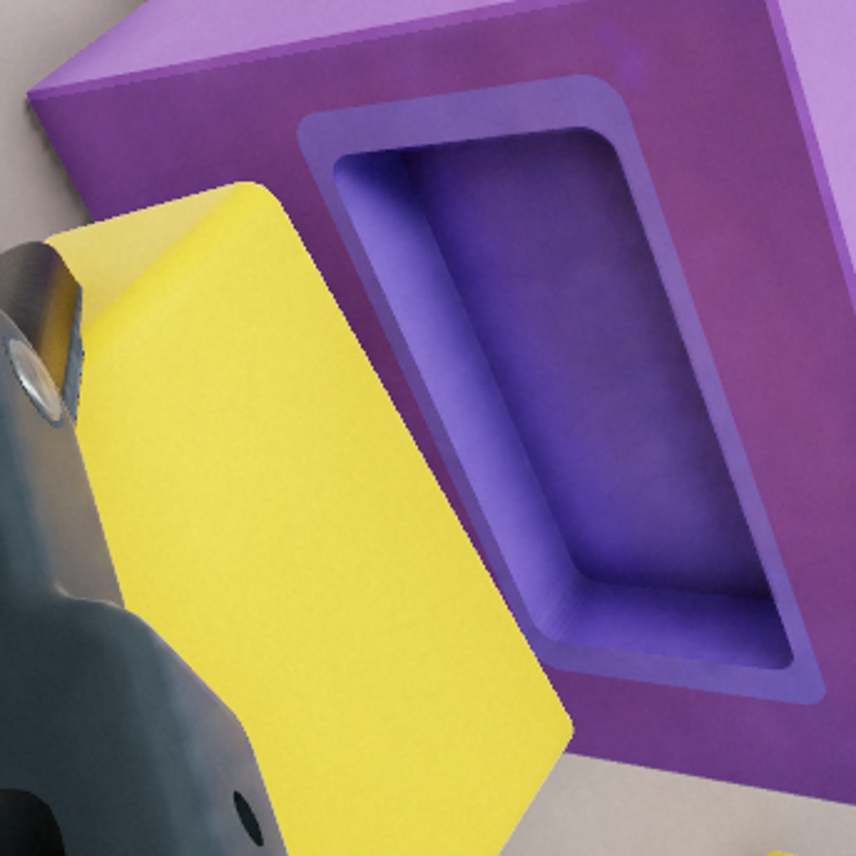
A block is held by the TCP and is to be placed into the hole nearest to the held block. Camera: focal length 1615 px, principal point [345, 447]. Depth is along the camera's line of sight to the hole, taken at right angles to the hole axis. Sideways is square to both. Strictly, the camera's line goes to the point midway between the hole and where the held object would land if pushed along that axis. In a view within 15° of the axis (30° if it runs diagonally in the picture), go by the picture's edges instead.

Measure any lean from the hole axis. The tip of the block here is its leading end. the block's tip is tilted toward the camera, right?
no

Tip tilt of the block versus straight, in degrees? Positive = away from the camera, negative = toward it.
+2°

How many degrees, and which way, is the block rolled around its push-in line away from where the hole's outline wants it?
6° counterclockwise.

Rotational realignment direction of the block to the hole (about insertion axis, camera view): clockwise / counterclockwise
clockwise

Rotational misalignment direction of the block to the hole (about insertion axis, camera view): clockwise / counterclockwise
counterclockwise

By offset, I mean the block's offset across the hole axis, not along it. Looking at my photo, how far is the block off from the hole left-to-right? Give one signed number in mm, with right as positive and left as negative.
-14.8 mm
